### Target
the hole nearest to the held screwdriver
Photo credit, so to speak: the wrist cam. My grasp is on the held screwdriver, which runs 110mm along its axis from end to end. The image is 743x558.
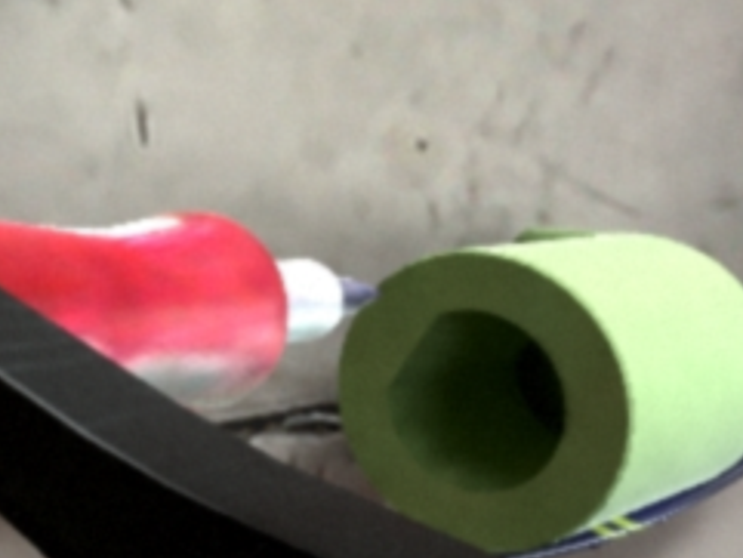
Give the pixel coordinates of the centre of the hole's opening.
(472, 400)

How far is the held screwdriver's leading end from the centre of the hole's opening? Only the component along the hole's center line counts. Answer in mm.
21.3 mm

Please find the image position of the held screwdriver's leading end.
(384, 292)

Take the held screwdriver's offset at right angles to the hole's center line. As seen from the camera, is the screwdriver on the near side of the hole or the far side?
near

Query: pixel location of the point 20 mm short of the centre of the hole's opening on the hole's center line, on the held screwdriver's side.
(383, 422)

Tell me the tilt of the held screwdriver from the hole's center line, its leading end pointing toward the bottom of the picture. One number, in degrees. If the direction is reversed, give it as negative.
1

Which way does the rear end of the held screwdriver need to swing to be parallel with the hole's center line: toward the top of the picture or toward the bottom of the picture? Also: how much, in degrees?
down, 1°

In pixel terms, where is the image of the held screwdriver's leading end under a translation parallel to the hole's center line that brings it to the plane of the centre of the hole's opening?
(479, 280)
